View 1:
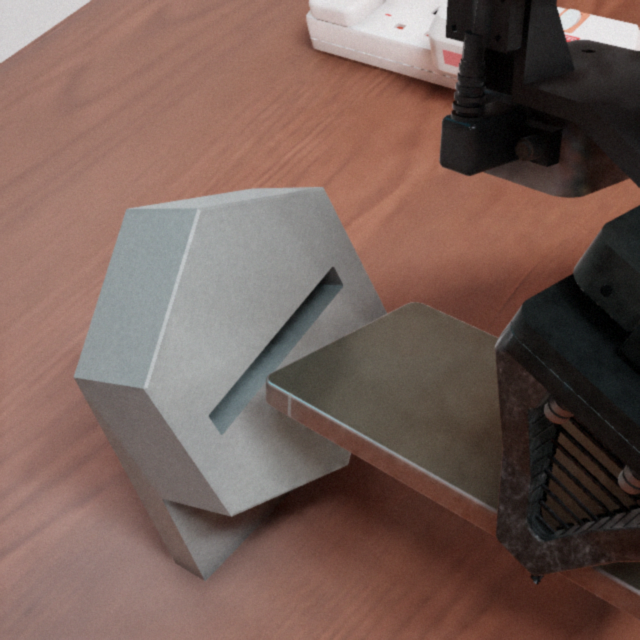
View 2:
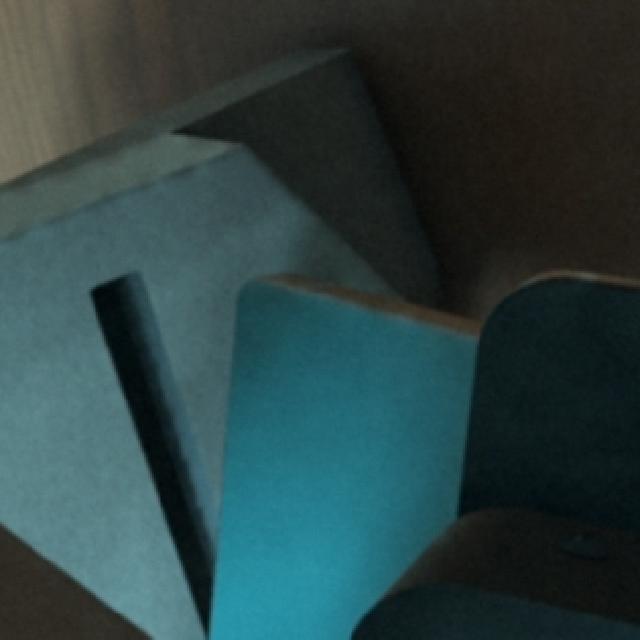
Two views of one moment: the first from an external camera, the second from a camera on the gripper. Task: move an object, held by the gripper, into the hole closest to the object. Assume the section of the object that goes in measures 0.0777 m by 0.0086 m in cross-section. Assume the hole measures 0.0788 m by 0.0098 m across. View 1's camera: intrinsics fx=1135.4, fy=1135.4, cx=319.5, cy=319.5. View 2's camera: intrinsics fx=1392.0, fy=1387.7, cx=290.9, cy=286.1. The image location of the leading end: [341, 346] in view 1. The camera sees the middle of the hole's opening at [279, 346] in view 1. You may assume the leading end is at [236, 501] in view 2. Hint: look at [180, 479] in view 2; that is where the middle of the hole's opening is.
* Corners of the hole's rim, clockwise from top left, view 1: [333, 265], [343, 285], [221, 436], [208, 415]
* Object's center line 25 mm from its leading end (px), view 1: [397, 375]
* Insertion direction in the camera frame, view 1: [-0.74, -0.06, 0.67]
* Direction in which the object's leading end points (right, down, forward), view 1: [-0.72, -0.36, 0.59]
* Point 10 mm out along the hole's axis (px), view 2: [202, 495]
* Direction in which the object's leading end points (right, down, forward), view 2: [-0.69, -0.19, 0.69]
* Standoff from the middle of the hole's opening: 26.1 mm
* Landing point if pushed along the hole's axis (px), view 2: [176, 460]
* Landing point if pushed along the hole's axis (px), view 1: [286, 340]
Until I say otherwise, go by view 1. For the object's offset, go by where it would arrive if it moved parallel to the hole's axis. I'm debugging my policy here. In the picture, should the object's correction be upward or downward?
Downward
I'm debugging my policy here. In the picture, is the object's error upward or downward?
Upward
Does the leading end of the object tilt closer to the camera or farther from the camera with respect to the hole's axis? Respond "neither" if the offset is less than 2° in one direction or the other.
Closer
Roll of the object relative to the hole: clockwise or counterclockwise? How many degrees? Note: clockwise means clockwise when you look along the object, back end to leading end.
21° clockwise
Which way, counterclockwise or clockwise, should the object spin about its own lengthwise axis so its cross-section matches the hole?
Counterclockwise
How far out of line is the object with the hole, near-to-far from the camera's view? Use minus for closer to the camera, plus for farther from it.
+3.0 mm
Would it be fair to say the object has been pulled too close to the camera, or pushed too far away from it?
pushed
